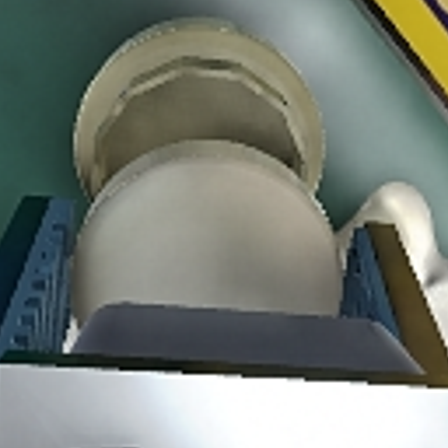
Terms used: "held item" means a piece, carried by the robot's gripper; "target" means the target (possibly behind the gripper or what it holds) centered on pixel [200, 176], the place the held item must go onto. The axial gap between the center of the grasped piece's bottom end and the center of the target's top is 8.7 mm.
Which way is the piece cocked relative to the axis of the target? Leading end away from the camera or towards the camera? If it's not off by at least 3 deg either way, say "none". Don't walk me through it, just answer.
Away
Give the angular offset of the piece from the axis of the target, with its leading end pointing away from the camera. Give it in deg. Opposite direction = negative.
+6
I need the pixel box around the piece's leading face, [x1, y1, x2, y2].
[79, 139, 331, 374]
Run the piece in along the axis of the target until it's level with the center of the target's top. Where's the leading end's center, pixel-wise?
(206, 246)
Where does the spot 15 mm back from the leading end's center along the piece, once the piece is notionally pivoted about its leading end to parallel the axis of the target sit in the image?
(207, 298)
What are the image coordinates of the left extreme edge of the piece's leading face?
(78, 263)
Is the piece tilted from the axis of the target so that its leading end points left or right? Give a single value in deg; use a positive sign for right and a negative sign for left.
-1
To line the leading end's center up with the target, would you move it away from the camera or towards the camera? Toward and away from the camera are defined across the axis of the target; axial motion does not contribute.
Towards
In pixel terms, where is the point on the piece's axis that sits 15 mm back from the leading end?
(207, 290)
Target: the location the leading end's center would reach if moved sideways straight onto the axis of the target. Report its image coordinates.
(200, 191)
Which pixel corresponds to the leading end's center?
(206, 263)
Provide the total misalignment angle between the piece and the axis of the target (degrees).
6 deg
